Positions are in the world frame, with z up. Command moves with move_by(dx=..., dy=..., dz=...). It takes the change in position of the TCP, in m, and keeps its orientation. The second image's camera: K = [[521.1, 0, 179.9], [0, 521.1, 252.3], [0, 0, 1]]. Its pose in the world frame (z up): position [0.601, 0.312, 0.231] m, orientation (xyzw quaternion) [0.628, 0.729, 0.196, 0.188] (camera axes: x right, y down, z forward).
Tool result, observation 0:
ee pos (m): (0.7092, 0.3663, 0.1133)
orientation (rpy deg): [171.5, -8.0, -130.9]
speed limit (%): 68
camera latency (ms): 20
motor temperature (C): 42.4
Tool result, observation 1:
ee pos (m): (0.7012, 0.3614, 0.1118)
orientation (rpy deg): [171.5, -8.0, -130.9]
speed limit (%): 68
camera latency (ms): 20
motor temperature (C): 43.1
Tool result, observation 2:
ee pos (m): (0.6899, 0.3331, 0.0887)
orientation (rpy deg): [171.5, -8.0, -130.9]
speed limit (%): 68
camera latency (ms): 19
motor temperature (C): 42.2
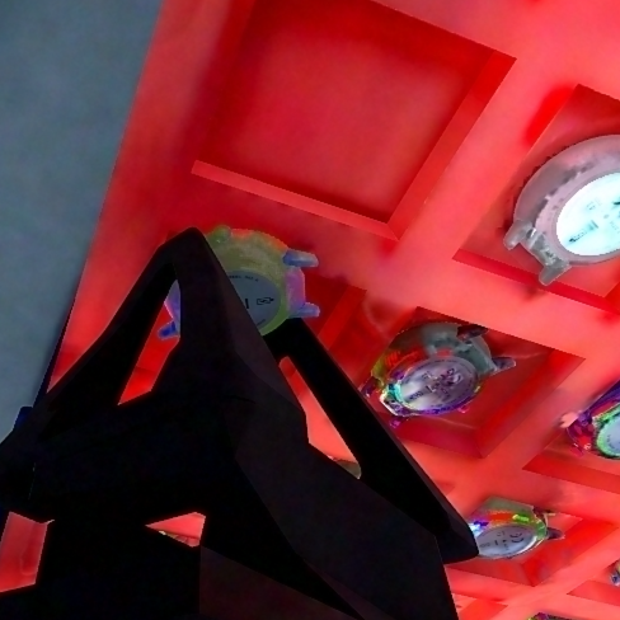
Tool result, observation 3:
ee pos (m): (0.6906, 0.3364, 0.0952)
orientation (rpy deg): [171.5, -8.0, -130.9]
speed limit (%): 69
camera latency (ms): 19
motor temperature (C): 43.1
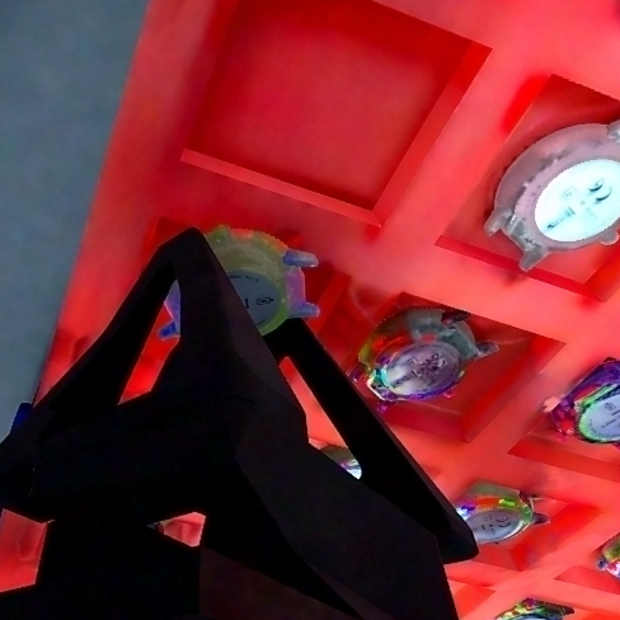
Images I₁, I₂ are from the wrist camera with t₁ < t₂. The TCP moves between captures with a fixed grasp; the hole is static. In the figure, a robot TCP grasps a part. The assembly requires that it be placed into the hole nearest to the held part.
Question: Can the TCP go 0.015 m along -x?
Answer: move_by(dx=-0.0150, dy=0.0000, dz=0.0000)
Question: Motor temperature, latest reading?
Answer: 43.1 C
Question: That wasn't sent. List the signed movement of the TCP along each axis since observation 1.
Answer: (-0.0106, -0.0250, -0.0166)
